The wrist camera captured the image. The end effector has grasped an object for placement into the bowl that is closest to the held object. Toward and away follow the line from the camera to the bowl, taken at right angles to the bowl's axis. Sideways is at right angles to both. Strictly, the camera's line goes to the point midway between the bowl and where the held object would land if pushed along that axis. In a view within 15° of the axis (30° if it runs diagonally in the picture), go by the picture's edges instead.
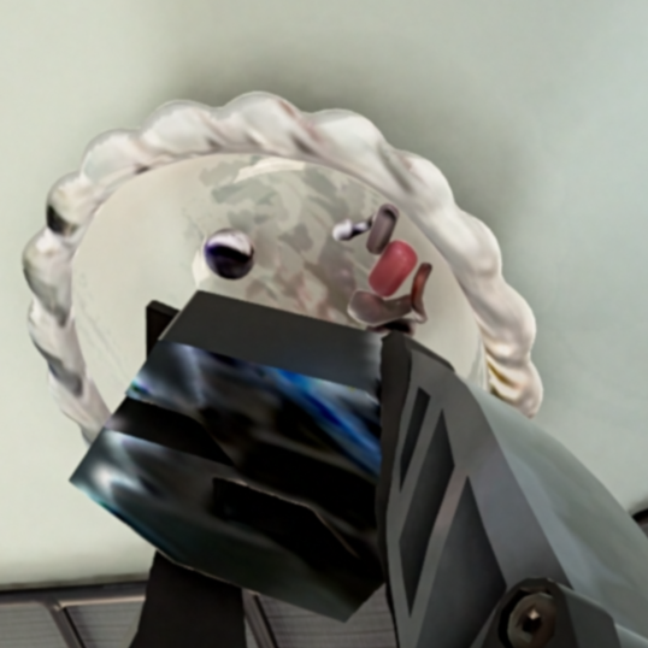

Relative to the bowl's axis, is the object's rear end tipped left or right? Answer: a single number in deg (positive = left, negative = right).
-1
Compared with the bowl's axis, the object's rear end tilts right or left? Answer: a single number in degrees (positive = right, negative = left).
1
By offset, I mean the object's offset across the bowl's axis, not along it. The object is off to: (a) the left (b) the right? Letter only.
b
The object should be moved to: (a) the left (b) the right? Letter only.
a
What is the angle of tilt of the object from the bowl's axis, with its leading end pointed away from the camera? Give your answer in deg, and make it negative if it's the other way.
0
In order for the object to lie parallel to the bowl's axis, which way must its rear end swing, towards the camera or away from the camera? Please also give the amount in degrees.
0 degrees
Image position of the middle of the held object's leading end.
(286, 423)
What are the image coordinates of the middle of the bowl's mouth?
(263, 369)
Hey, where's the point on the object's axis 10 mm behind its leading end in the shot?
(266, 459)
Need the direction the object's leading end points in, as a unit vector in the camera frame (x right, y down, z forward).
[0.27, -0.49, 0.83]
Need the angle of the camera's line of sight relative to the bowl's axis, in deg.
35
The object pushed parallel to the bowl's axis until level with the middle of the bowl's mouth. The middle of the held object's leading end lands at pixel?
(307, 387)
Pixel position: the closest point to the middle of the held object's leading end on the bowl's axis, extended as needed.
(239, 404)
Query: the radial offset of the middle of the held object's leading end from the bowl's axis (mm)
8.0
